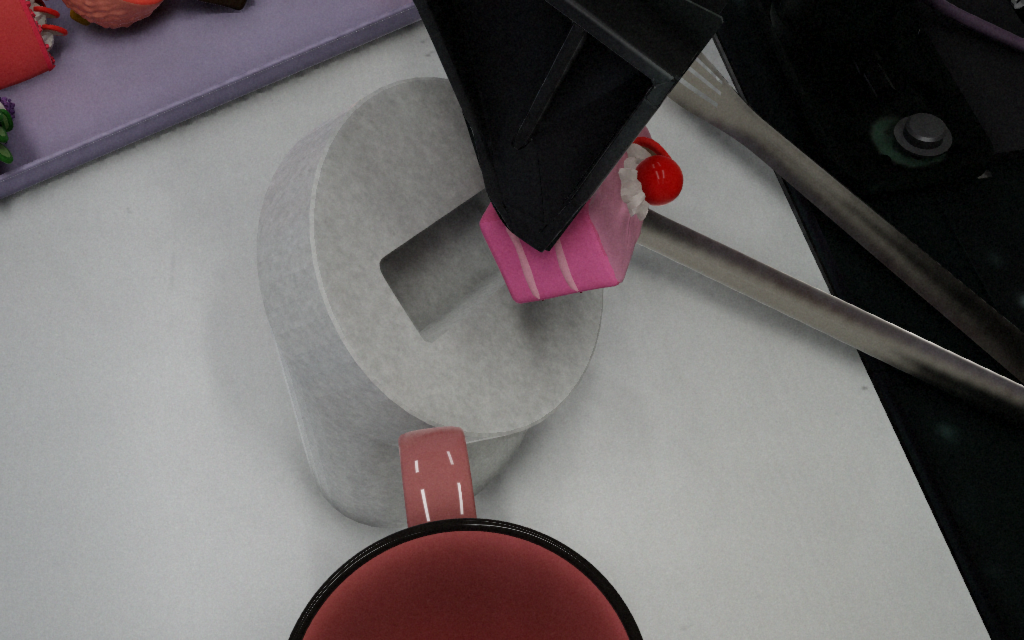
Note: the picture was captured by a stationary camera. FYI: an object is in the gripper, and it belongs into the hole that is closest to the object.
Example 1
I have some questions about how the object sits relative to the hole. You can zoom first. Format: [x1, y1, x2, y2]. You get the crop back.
[240, 0, 840, 600]
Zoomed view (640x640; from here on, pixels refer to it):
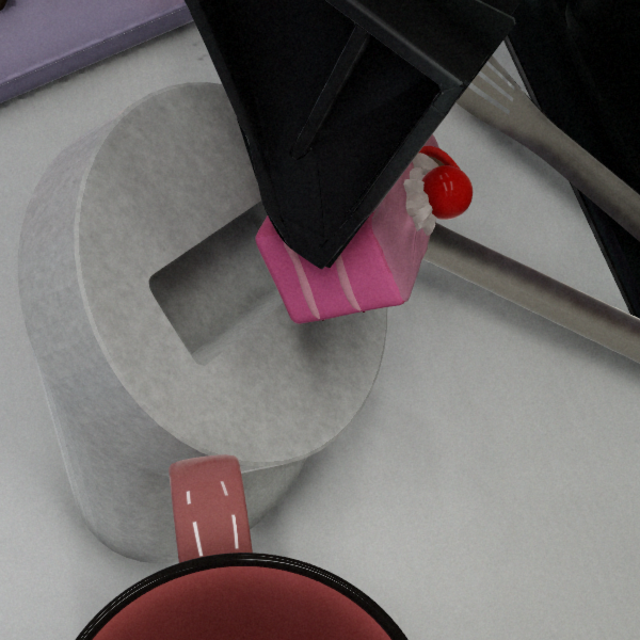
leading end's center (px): (304, 219)
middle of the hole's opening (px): (246, 270)
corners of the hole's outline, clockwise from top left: (144, 281), (286, 175), (335, 258), (201, 372)
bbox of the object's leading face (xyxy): [248, 118, 349, 328]
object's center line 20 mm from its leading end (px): (369, 203)
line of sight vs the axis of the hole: 41°
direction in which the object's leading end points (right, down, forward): [-0.88, 0.18, 0.44]
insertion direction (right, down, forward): [-0.64, 0.20, 0.74]
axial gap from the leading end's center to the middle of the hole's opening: 36.5 mm
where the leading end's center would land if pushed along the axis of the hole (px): (225, 252)
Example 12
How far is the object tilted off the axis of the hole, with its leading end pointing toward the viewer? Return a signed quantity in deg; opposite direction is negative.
21
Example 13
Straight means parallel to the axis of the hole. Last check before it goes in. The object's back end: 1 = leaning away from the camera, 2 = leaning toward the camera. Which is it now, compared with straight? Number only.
1
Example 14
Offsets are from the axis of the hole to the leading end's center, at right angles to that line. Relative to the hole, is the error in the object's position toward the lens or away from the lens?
Toward the lens
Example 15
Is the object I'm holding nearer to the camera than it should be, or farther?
It's nearer than it should be.
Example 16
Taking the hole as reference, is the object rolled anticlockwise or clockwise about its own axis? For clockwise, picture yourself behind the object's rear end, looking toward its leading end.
anticlockwise
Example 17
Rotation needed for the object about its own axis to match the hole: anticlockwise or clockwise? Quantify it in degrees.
10° clockwise
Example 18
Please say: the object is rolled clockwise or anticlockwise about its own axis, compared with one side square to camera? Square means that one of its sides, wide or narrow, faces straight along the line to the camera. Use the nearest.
anticlockwise
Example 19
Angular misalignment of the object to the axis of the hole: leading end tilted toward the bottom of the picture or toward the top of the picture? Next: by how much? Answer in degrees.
8° up
